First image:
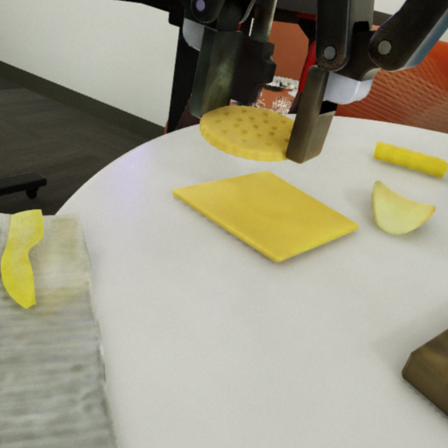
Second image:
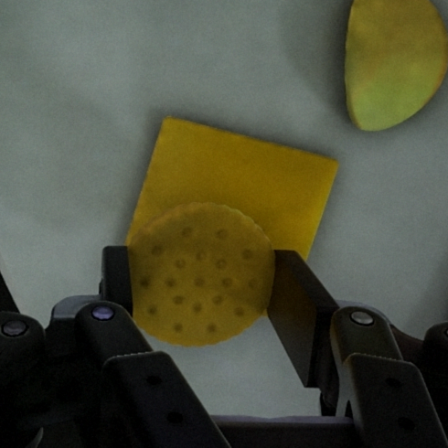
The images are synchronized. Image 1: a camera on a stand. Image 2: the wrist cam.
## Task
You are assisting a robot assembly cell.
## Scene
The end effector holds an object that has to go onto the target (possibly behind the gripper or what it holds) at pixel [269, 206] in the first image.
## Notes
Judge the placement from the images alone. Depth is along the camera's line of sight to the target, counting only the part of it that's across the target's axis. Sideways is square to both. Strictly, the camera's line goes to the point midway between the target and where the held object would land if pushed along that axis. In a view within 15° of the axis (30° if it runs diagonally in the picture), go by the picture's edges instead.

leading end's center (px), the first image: (253,135)
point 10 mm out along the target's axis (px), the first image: (274,187)
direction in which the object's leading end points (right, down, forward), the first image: [-0.19, 0.81, 0.56]
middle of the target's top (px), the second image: (225,224)
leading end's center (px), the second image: (196,273)
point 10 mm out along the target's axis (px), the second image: (230,234)
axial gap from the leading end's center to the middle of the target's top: 0.0311 m
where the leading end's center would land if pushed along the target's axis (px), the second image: (185,236)
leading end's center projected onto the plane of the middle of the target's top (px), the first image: (239,197)

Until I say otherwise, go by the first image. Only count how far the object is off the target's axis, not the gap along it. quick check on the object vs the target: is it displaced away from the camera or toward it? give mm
away from the camera, 1.6 mm

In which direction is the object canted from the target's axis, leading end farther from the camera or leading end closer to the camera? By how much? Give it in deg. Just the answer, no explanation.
7° farther

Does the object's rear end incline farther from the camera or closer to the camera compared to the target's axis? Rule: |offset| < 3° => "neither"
closer
